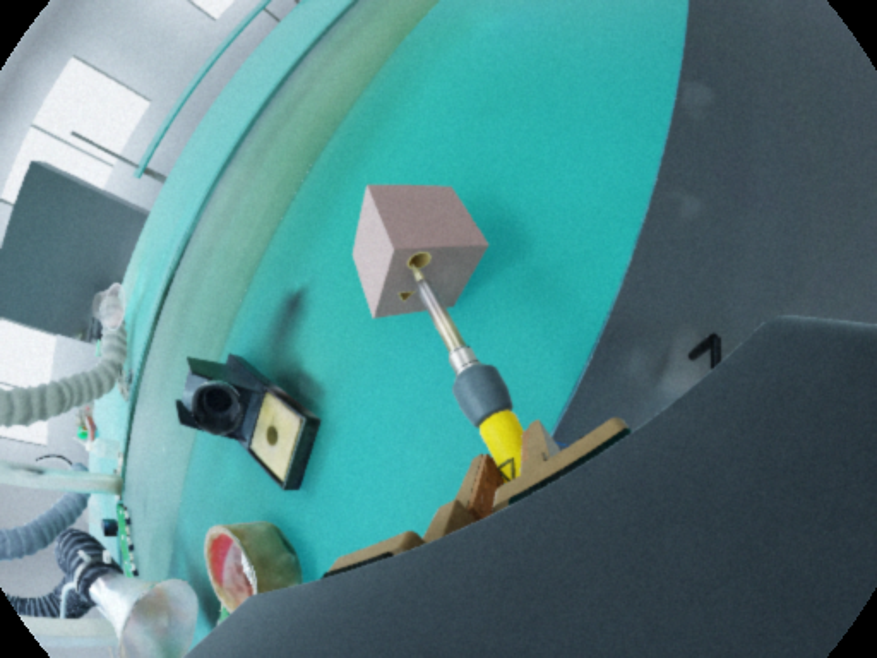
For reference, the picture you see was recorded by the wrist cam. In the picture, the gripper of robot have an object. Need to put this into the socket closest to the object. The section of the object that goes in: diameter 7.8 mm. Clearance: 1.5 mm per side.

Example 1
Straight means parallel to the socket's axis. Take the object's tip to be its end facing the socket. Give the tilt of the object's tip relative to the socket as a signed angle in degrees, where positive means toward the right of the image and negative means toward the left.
-3°
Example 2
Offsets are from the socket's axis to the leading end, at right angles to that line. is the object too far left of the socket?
yes
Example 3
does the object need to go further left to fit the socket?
no
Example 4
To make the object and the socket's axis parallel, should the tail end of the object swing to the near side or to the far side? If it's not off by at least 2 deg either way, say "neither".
far side
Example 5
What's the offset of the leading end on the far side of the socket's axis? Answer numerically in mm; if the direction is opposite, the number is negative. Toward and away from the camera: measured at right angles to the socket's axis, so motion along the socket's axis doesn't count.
-1.4
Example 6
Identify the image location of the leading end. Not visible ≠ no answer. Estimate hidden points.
(412, 264)
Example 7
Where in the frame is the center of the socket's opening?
(419, 260)
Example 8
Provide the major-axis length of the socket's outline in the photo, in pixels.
21 px
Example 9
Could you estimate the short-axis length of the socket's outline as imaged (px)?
13 px
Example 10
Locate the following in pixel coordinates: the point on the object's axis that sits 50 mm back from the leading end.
(453, 340)
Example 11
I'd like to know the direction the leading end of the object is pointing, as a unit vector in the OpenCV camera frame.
[-0.39, -0.75, 0.54]
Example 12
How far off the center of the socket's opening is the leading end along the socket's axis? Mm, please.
1.1 mm
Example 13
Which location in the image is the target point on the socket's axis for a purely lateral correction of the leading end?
(420, 262)
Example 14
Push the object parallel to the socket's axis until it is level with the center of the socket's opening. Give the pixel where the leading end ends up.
(411, 262)
